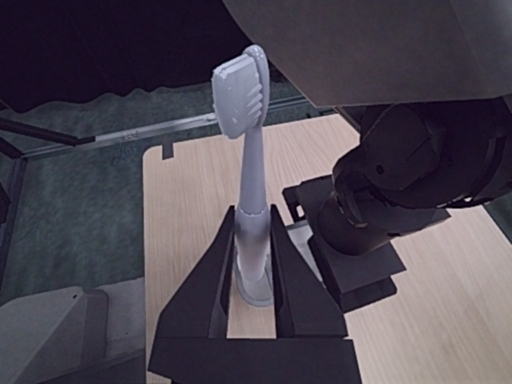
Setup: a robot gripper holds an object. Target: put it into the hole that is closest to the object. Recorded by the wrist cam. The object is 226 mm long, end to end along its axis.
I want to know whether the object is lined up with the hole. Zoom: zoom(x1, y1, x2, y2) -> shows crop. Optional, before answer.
zoom(200, 200, 320, 320)
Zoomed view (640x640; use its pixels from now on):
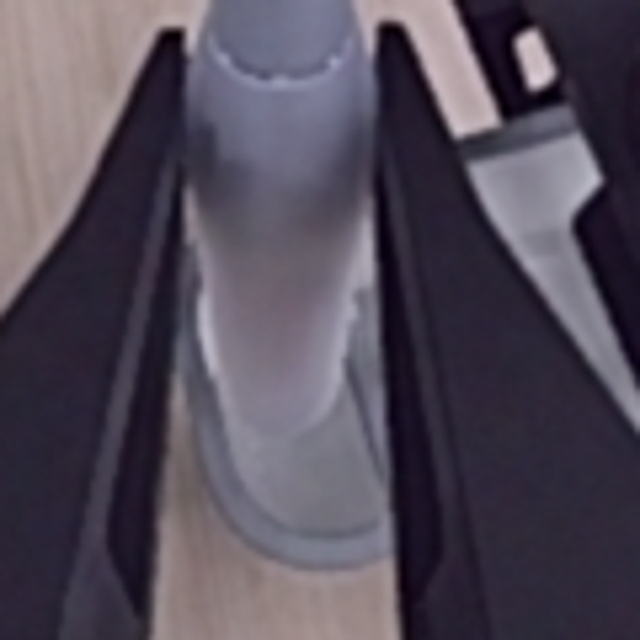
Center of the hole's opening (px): (280, 376)
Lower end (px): (278, 376)
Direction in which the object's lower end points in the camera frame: [-0.02, 0.54, 0.84]
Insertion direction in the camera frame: [0.00, 0.46, 0.89]
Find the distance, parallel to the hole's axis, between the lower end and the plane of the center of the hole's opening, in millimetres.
Can't tell exactly from nearly end-on: about 1 to 29 mm. A side view would help.
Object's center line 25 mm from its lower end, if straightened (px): (276, 354)
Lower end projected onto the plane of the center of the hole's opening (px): (279, 385)
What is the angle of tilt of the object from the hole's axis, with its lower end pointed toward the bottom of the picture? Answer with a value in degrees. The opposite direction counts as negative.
5
